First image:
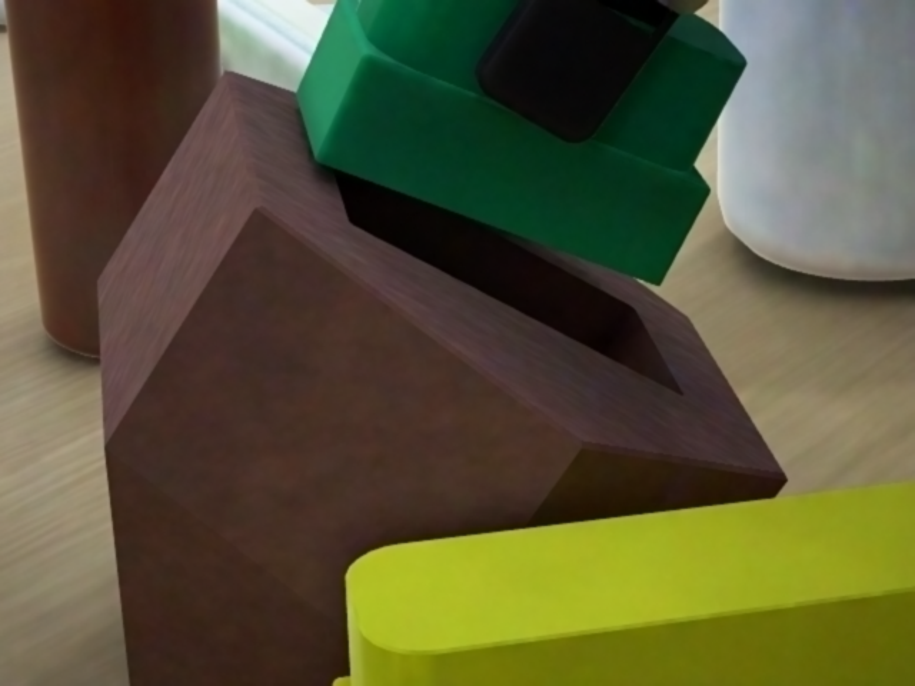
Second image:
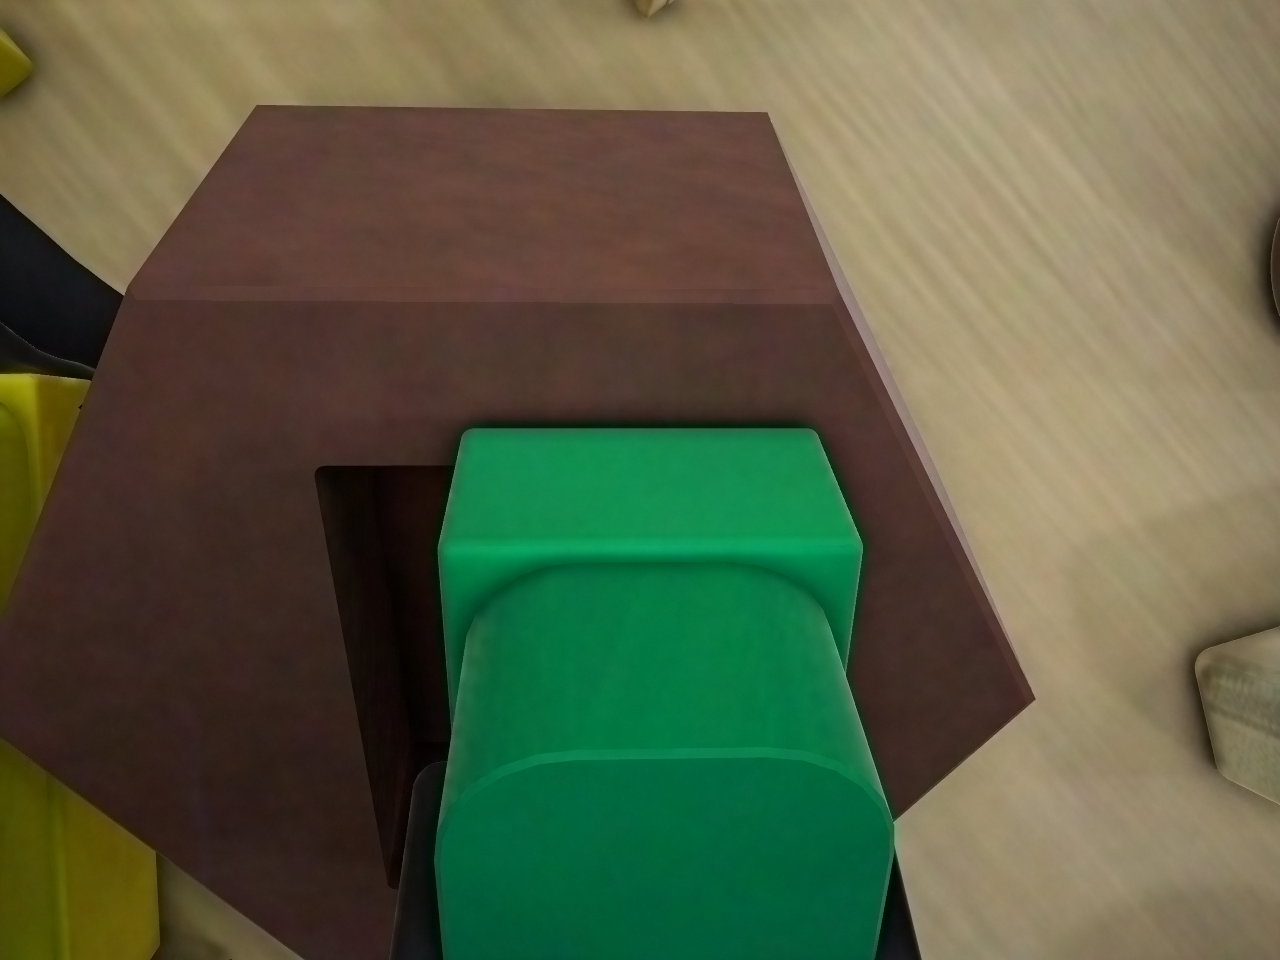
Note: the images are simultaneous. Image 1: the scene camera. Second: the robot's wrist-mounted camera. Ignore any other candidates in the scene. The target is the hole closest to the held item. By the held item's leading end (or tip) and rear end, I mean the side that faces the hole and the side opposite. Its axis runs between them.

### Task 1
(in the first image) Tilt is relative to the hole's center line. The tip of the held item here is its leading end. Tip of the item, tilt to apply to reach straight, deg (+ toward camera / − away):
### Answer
3°

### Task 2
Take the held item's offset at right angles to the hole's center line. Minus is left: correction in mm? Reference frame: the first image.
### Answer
11.1 mm

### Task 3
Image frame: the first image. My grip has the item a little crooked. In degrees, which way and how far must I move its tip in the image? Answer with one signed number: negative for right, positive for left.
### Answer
7°

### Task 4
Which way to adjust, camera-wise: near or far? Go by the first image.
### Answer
Near.

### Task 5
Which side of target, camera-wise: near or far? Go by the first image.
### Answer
Far.

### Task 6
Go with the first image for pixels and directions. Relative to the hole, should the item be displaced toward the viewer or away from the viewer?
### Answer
Toward the viewer
